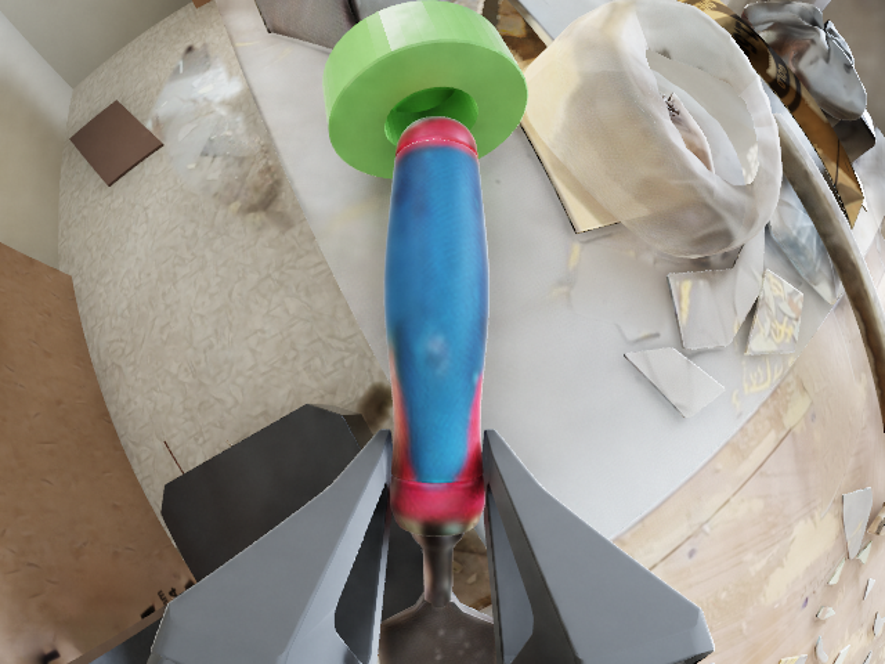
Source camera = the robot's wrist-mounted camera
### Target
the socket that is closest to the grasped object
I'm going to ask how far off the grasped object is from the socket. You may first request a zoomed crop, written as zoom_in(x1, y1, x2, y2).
zoom_in(270, 50, 660, 440)
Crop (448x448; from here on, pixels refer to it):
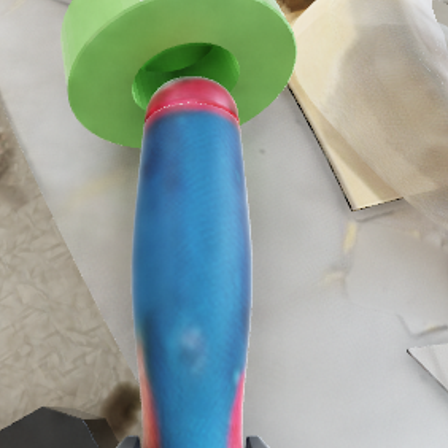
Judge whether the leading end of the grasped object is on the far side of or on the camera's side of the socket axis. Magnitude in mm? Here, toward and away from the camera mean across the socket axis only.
0 mm
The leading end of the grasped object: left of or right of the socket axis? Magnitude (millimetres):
0 mm
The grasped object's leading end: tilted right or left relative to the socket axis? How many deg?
14.4° right
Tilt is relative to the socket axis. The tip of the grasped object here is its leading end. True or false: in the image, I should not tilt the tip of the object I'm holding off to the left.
False
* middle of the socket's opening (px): (186, 82)
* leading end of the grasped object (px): (191, 96)
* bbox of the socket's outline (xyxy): [131, 42, 239, 116]
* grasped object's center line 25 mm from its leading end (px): (191, 171)
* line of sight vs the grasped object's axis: 52.1°
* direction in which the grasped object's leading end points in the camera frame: [-0.01, -0.99, 0.15]
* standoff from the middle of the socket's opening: 6 mm
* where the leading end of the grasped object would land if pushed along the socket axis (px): (186, 82)
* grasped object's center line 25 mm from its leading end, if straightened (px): (215, 166)
